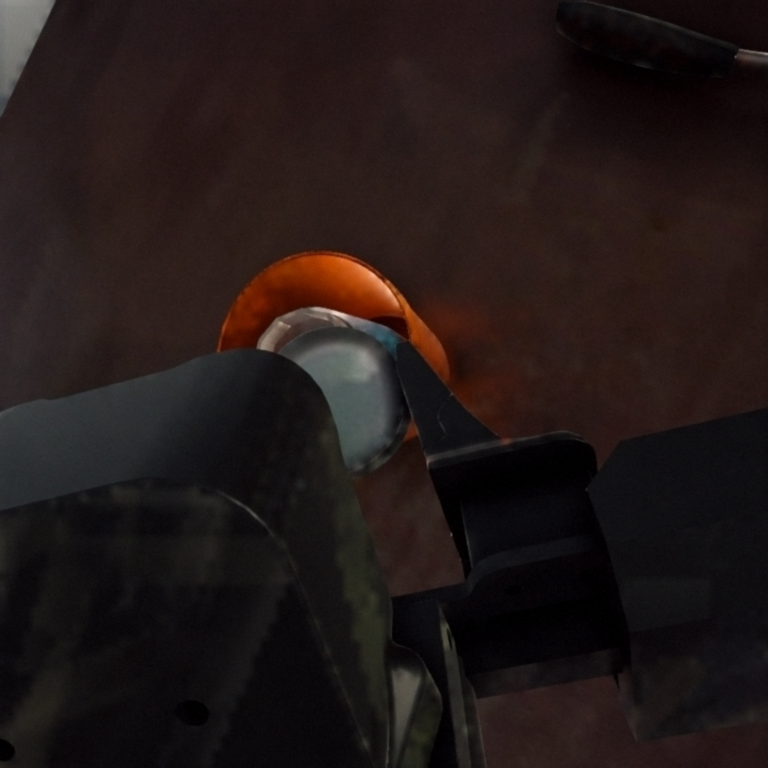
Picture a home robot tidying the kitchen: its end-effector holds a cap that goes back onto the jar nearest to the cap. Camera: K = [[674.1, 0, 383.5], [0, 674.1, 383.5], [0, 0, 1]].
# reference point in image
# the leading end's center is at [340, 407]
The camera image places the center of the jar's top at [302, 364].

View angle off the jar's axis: 27 degrees
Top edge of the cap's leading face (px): [359, 339]
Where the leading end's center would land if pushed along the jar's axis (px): [356, 410]
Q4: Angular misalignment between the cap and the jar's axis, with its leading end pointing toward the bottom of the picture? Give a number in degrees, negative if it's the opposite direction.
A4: 11
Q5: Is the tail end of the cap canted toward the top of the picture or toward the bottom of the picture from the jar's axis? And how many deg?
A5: 11 degrees up
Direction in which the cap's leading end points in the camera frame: [0.19, 0.26, 0.95]
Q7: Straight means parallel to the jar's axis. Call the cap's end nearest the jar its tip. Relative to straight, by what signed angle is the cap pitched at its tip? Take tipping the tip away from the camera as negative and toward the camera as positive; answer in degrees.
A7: -6°
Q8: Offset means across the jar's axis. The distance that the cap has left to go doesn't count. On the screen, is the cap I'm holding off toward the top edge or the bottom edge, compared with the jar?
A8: bottom
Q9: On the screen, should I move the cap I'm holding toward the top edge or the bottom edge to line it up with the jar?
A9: top
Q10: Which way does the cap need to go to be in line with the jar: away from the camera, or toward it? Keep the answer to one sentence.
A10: It needs to go away from the camera.
